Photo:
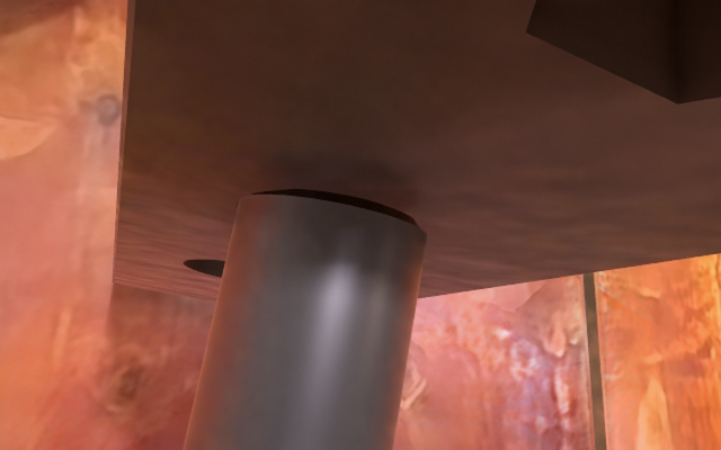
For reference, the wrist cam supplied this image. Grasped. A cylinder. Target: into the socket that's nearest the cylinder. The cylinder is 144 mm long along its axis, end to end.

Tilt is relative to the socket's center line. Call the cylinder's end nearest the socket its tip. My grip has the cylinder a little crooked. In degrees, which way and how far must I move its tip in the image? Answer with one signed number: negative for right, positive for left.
2°
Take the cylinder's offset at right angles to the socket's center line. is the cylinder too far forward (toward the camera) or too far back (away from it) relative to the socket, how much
too far forward, 16 mm
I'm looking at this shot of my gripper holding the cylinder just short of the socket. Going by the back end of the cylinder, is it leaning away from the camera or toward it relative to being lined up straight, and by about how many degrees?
Away from the camera, 6°
